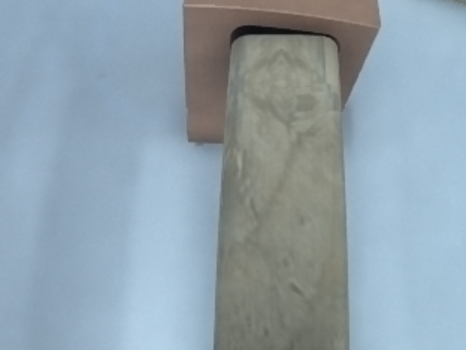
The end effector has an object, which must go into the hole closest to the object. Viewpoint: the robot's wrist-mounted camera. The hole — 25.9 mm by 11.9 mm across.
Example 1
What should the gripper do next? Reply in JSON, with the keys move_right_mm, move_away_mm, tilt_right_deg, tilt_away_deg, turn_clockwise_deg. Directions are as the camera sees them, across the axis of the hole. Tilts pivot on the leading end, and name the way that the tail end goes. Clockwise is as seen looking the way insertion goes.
{"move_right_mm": 0.1, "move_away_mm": 0.2, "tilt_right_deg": -1, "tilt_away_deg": 0, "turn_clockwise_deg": 8}
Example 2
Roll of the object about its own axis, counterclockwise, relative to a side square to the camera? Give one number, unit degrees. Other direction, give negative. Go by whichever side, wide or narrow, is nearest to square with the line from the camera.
0
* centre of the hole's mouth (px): (284, 45)
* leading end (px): (284, 47)
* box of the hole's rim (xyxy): [229, 25, 340, 66]
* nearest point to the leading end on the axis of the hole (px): (284, 48)
